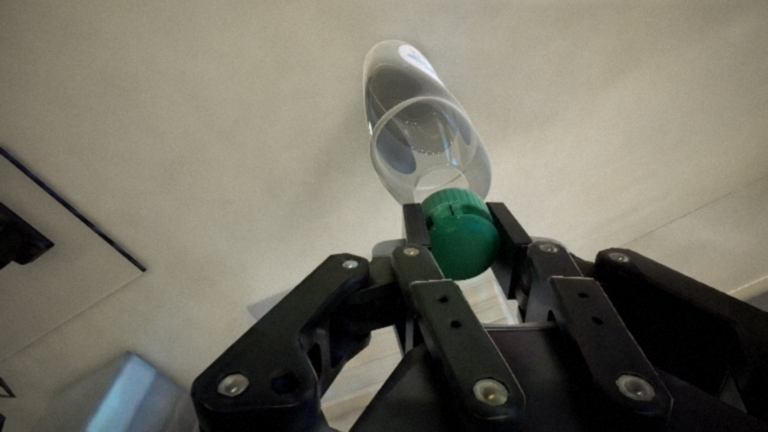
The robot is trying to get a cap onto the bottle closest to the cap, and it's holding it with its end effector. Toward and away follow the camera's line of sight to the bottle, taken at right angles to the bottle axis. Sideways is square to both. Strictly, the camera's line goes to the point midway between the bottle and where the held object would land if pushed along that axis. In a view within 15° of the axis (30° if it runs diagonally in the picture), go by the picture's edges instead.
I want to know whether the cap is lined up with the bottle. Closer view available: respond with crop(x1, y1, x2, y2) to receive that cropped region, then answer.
crop(370, 140, 540, 310)
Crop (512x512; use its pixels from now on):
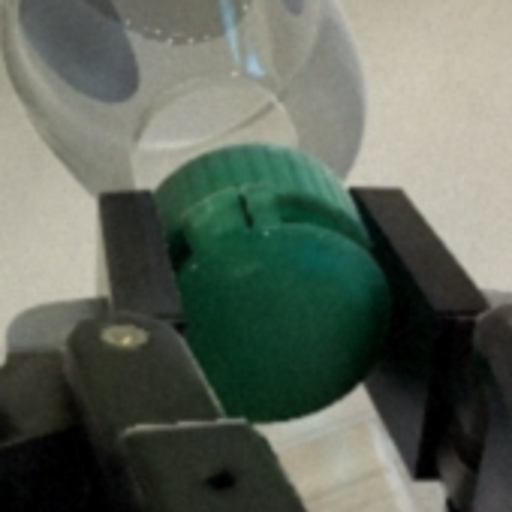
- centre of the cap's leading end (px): (244, 242)
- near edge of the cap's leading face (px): (212, 148)
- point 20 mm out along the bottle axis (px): (234, 217)
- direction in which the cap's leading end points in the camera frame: [-0.04, -0.51, 0.86]
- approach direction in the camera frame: [-0.03, -0.50, 0.87]
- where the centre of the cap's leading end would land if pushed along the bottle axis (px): (222, 178)
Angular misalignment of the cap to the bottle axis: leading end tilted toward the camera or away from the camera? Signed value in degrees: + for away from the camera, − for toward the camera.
-1
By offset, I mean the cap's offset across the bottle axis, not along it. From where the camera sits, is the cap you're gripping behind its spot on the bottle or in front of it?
Behind
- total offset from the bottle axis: 5.1 mm
